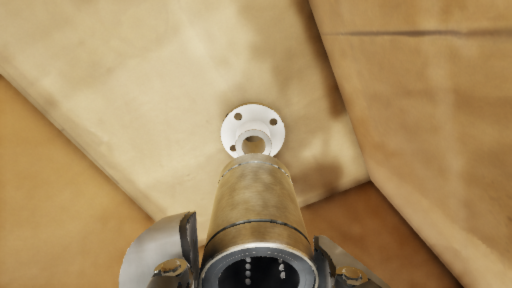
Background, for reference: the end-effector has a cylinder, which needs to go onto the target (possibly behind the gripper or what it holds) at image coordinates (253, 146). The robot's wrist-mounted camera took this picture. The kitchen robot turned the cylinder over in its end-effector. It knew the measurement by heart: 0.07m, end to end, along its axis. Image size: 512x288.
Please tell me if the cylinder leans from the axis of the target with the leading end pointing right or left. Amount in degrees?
0°
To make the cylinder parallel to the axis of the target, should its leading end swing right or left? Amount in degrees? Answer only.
0°
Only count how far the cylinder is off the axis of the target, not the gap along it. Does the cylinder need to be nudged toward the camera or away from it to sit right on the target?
Toward it
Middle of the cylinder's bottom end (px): (254, 184)
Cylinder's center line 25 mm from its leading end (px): (255, 209)
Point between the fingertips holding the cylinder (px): (255, 249)
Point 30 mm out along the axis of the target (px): (254, 168)
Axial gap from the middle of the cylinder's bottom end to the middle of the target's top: 23.8 mm
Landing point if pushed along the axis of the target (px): (253, 166)
